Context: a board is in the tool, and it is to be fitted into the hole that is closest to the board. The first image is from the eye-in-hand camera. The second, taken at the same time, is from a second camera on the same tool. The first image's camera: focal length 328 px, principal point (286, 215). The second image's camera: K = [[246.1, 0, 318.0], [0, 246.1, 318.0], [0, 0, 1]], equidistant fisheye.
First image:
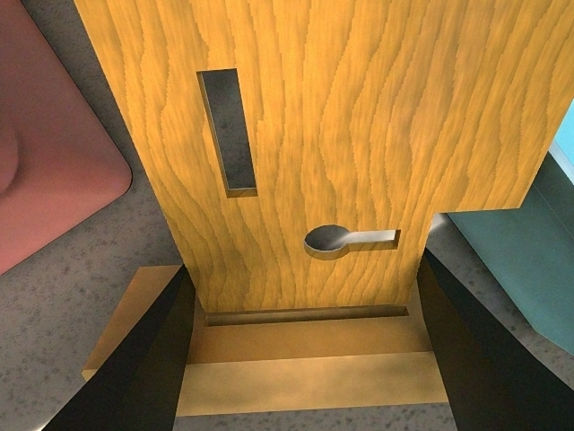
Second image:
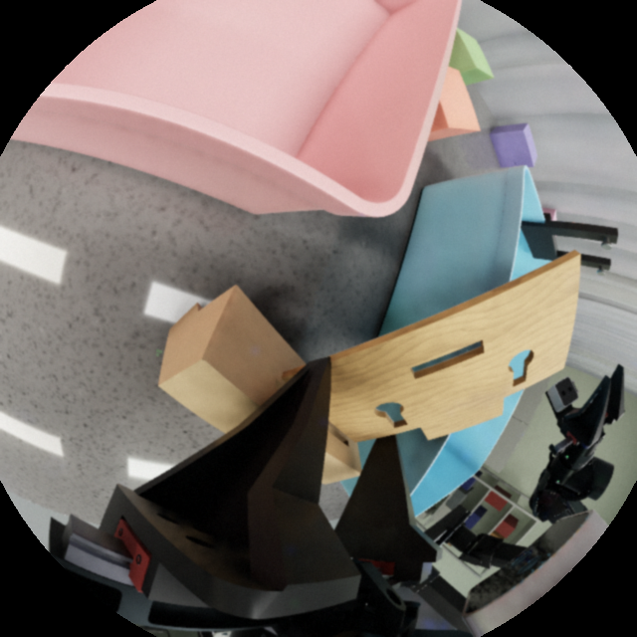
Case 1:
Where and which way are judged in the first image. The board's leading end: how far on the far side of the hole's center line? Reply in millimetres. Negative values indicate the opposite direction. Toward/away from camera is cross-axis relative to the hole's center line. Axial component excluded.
2.2
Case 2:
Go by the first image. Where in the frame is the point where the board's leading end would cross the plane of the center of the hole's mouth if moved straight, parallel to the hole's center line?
(305, 311)
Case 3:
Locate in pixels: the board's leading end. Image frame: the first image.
(305, 303)
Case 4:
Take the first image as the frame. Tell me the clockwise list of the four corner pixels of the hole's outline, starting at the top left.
(205, 316), (405, 305), (409, 315), (203, 326)
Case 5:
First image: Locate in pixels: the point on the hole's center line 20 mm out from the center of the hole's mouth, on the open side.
(304, 273)
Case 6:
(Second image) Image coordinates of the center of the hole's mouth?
(318, 420)
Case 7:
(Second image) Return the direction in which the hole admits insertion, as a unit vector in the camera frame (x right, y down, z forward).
[-0.86, 0.45, 0.25]
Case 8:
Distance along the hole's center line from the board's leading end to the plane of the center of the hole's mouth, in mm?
3.9 mm
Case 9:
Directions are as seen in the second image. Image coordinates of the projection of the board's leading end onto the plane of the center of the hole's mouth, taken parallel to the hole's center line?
(318, 416)
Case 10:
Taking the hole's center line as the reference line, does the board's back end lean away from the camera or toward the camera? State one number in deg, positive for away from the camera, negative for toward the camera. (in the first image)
-10
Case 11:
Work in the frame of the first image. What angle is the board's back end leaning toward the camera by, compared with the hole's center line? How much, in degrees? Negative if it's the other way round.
10
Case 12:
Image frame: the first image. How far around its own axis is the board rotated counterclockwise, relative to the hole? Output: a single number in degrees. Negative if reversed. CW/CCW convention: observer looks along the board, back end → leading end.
-2
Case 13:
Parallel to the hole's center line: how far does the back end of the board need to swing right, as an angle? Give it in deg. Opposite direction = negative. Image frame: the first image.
1
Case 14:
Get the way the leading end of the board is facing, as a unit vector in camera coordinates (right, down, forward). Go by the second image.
[-0.84, 0.37, 0.40]
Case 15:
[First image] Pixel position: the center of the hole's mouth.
(305, 316)
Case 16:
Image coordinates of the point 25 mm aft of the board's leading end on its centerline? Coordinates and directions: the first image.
(301, 256)
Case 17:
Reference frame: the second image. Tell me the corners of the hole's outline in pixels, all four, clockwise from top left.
(275, 378), (348, 440), (348, 446), (275, 387)
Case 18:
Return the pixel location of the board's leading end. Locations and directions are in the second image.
(324, 414)
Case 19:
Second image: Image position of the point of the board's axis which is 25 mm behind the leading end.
(369, 403)
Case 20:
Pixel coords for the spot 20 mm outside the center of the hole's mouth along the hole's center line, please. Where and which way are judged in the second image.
(353, 407)
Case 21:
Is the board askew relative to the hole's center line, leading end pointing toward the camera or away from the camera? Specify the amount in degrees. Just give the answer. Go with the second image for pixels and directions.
7 degrees away
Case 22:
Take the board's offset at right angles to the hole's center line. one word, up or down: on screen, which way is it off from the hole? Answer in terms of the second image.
up
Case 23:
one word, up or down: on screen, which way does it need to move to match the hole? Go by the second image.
down
